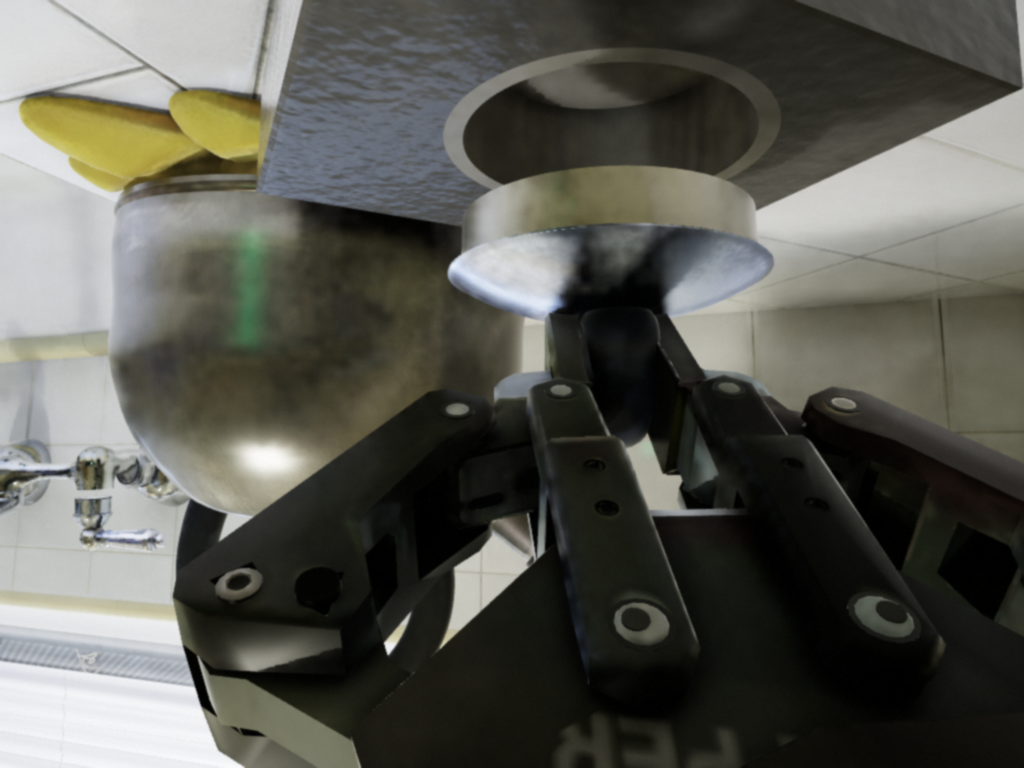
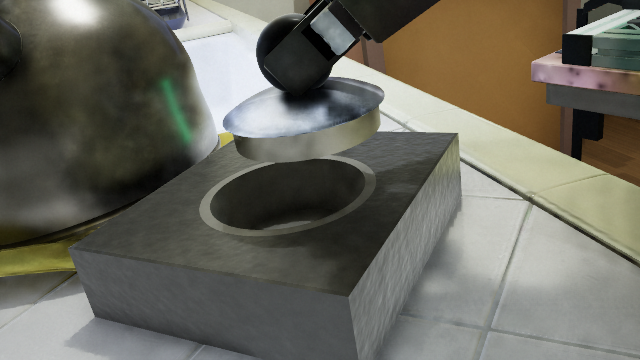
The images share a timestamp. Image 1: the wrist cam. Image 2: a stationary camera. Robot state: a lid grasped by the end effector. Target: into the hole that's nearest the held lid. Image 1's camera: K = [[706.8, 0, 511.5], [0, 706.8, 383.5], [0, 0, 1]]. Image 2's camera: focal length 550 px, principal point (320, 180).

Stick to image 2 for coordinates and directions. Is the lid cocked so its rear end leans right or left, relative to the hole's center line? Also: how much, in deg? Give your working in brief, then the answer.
Leading end at (308, 131)
50 mm back along its center line: (286, 23)
If it were straight, that would be at (289, 22)
The difference has a component of 2.2 px left
At about 2.33 px/mm, that's 2.2 / 2.33 = 0.9 mm
Its rear end leans asin(0.9 / 50) = 1° that way, so its leading end points right
Answer: 1° left

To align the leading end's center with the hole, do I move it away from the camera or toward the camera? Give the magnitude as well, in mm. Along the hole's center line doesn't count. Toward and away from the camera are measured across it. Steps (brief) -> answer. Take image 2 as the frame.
Image 2: leading end at (308, 131), hole at (287, 189)
Image 1: leading end at (604, 225), hole at (606, 145)
Let g be the gap along the axis, d the offset away from image 2's camera, and s the offset to the right in image 2
s ≈ 14.6 mm
In image 2 it looks 24.6 mm out along the axis: 0.91 g + 0.41 d - 0.01 s = 24.6
In image 1 it looks -0.5 mm across the axis (right is positive): -1.0 d - 0.01 s = -0.5
Solving: g = 27.0 mm, d = 0.4 mm
Answer: 0.4 mm toward
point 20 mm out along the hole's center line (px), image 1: (607, 218)
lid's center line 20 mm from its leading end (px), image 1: (605, 307)
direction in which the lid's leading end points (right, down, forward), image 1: [0.00, -0.99, 0.11]
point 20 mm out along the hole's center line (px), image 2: (279, 151)
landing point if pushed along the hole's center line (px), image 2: (317, 184)
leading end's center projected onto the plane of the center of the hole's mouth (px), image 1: (604, 118)
